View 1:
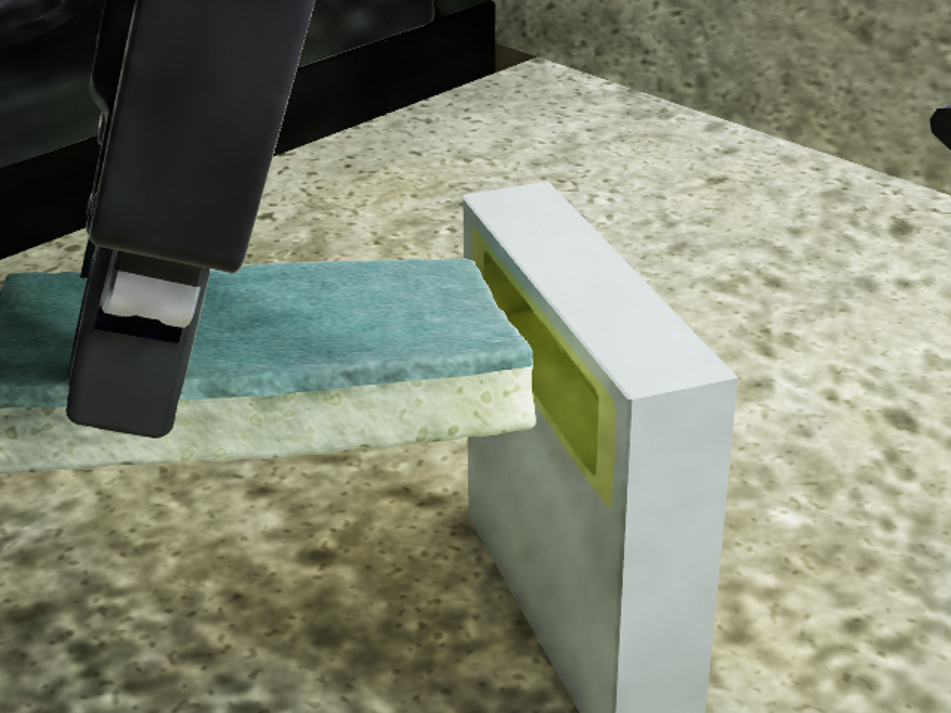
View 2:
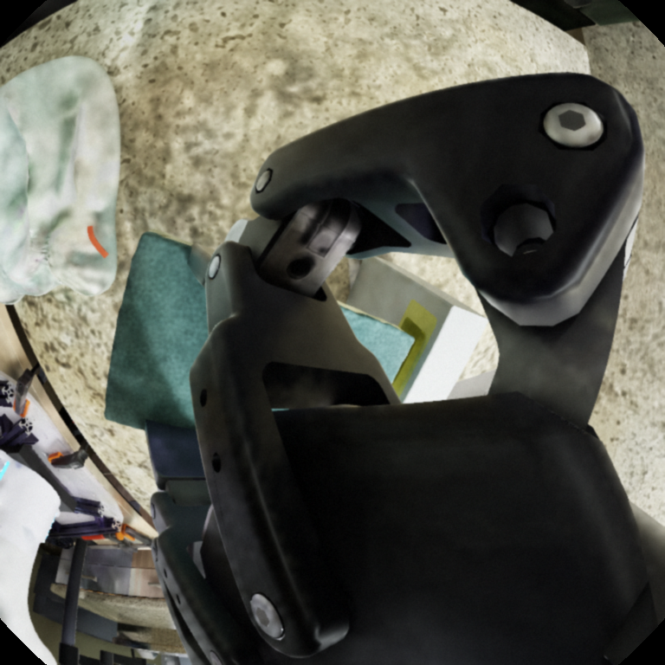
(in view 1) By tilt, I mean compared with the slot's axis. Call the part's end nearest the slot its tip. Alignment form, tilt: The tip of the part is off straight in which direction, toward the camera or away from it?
The tip is off straight by 4° toward the camera.
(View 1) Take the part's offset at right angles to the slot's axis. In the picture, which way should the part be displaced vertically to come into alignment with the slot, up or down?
Down
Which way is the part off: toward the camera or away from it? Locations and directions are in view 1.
Toward the camera, 5.2 mm.
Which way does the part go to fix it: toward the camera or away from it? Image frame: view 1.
Away from the camera, 5.2 mm.
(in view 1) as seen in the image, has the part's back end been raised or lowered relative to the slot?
it's been raised.
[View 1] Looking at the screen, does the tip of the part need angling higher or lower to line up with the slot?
Higher
